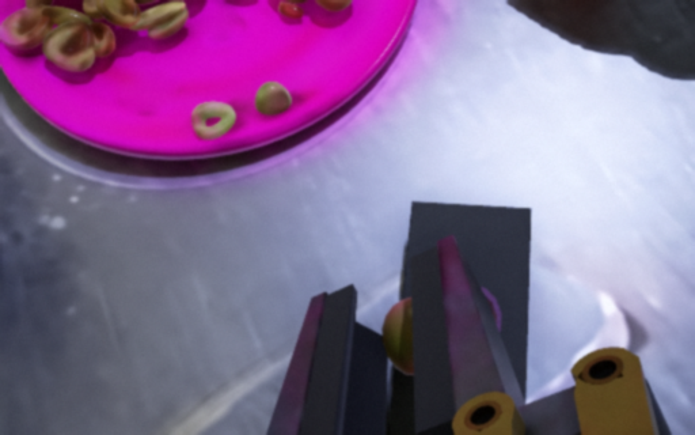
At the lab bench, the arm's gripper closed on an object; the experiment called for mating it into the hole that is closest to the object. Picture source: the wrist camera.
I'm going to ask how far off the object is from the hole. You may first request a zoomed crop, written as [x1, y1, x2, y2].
[330, 155, 610, 435]
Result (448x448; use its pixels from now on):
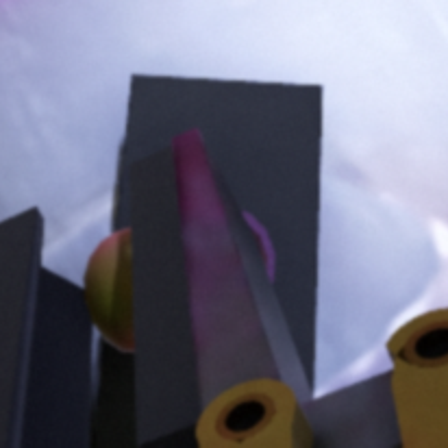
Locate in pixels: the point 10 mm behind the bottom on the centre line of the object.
(131, 275)
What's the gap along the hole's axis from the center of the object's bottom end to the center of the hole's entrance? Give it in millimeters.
18.9 mm
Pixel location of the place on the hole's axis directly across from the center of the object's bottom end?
(218, 238)
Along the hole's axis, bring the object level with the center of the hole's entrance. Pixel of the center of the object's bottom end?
(144, 321)
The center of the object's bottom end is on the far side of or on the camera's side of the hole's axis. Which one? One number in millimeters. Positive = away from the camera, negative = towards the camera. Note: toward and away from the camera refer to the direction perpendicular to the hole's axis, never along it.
-8.5
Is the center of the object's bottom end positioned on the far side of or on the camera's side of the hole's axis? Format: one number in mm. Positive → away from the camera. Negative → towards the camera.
-8.5
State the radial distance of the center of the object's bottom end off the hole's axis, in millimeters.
15.7 mm
